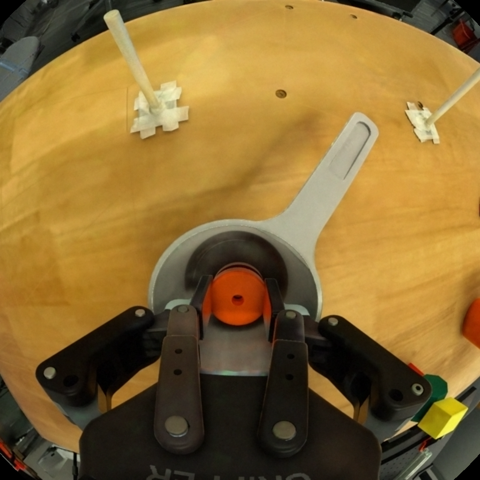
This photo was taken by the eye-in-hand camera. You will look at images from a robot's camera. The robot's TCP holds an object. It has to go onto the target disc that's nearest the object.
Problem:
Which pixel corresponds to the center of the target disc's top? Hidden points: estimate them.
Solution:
(238,291)
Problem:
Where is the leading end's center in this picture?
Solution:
(237,293)
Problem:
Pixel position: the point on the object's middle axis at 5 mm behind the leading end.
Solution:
(237,297)
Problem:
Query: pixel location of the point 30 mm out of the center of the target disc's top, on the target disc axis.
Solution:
(238,307)
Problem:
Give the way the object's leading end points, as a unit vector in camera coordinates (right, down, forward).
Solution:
[0.00, -0.16, 0.99]
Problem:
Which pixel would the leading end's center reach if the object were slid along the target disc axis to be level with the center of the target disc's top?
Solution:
(237,291)
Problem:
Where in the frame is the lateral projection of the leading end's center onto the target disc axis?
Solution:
(238,293)
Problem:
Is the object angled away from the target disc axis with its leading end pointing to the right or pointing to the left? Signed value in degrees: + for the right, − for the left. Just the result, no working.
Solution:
0.3
